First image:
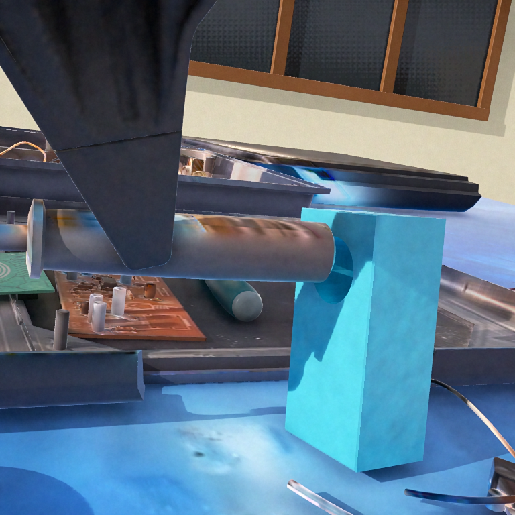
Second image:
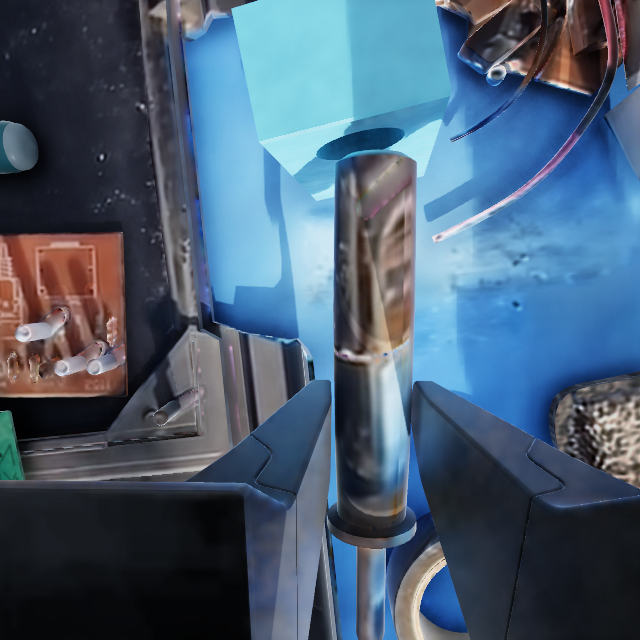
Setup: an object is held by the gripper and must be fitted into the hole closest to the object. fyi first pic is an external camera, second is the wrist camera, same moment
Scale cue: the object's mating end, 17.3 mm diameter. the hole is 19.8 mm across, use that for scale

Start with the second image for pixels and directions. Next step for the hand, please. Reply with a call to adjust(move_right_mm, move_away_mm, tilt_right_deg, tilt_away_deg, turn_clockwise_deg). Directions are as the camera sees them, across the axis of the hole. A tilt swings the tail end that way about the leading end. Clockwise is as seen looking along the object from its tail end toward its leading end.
adjust(-2.7, 5.4, 12, 0, 0)
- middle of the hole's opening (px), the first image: (332, 270)
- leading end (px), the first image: (325, 252)
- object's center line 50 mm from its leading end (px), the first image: (152, 244)
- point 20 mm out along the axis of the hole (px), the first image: (274, 269)
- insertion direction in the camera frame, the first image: [0.86, 0.02, 0.51]
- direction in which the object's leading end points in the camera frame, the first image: [0.94, 0.04, 0.33]
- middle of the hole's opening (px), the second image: (360, 145)
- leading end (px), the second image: (375, 157)
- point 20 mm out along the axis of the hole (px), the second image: (377, 234)
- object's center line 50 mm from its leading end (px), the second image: (372, 391)
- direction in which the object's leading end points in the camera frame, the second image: [0.00, -1.00, -0.09]
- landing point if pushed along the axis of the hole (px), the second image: (371, 135)
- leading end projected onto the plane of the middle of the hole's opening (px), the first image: (339, 252)
